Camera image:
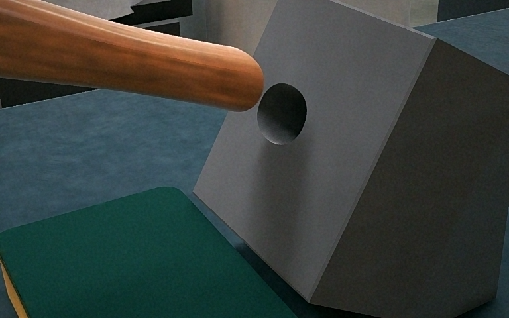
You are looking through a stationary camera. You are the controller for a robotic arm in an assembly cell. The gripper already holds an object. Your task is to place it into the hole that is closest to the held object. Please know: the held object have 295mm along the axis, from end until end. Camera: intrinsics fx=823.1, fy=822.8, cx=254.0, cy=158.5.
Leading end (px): (235, 79)
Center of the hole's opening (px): (280, 113)
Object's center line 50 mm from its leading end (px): (120, 58)
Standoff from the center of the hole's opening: 0.0257 m
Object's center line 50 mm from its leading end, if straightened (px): (103, 28)
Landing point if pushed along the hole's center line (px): (293, 101)

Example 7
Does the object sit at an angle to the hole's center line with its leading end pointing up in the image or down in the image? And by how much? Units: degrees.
Up, 7 degrees

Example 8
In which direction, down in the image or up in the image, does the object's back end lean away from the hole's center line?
Down

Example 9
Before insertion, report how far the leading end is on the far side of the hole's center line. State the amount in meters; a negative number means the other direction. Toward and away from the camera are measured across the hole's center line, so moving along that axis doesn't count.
-0.0044

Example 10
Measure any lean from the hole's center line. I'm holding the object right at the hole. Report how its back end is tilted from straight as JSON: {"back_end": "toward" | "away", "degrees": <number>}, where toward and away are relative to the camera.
{"back_end": "toward", "degrees": 16}

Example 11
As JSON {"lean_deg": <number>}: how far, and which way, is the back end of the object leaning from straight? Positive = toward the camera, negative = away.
{"lean_deg": 16}
